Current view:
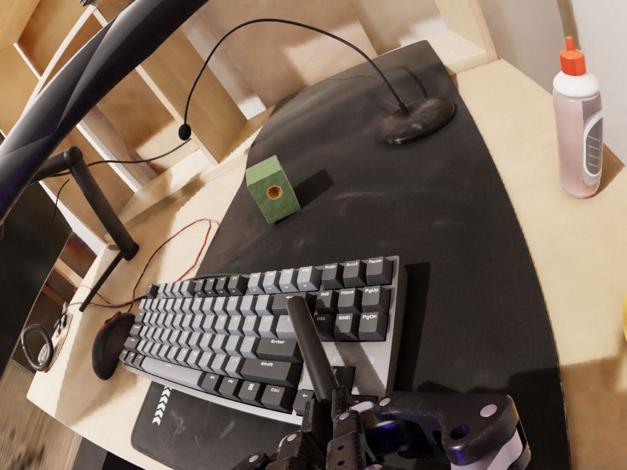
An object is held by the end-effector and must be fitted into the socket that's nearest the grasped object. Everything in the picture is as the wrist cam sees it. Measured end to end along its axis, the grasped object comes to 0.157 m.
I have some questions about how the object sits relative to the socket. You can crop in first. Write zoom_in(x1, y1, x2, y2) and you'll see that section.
zoom_in(160, 120, 430, 390)
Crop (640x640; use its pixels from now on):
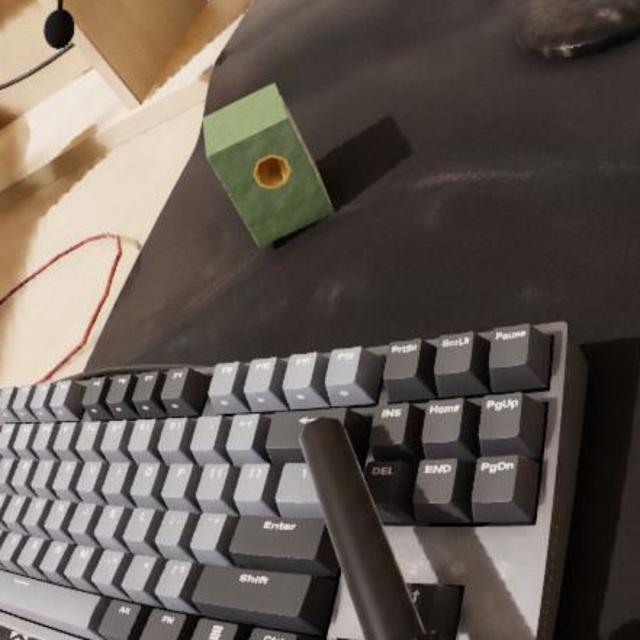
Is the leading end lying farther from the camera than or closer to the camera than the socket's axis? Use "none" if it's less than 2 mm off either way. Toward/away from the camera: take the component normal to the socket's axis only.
closer
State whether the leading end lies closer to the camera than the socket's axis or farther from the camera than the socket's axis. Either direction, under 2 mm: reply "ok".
closer
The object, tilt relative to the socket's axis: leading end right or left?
left
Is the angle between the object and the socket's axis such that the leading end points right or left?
left
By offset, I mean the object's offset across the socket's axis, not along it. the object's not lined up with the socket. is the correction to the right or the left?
to the right
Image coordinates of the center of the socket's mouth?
x=271, y=172
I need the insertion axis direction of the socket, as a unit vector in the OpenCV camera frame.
[-0.22, -0.55, 0.81]
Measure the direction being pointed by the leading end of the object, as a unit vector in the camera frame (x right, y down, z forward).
[-0.28, -0.54, 0.79]
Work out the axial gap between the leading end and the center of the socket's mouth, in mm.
185.6
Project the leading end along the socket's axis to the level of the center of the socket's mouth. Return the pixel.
x=256, y=169
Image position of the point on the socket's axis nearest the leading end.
x=346, y=432
